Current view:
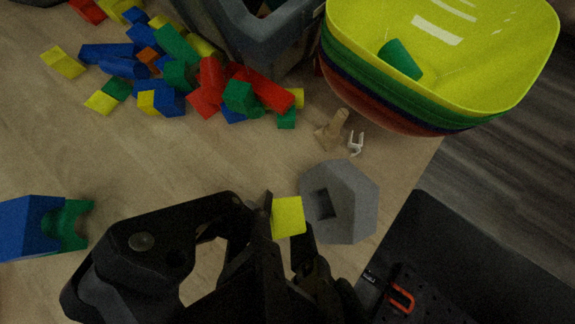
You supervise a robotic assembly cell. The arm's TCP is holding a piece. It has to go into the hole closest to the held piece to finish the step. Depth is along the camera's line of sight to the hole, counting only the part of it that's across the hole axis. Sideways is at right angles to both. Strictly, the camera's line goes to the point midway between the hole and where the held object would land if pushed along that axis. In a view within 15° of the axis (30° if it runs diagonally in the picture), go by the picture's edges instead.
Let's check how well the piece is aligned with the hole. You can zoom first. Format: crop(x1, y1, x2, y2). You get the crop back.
crop(240, 160, 360, 280)
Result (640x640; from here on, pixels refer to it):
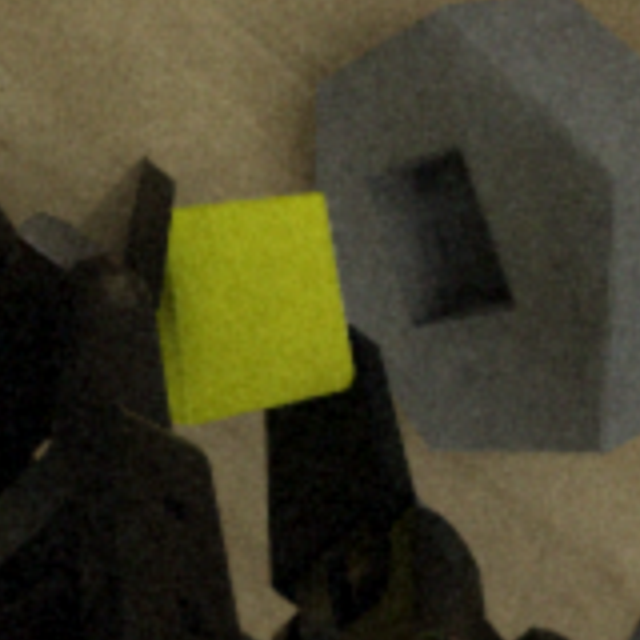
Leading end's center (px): (294, 292)
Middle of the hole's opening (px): (434, 238)
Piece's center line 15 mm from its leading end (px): (216, 305)
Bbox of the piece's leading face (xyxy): [242, 191, 358, 387]
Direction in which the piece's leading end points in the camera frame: [0.87, 0.01, 0.49]
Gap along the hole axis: 33 mm
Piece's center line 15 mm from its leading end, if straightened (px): (219, 315)
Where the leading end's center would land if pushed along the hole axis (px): (437, 248)

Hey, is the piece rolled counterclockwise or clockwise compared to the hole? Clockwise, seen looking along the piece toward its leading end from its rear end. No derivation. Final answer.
Clockwise

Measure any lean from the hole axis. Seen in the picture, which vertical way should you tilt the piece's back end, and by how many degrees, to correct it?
Down, 6°

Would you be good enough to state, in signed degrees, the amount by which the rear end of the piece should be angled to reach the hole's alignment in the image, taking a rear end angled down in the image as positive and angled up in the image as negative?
+6°

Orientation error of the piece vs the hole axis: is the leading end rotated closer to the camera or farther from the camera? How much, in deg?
0°

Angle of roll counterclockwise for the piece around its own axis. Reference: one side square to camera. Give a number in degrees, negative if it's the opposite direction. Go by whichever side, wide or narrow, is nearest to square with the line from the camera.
-1
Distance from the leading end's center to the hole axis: 2 mm
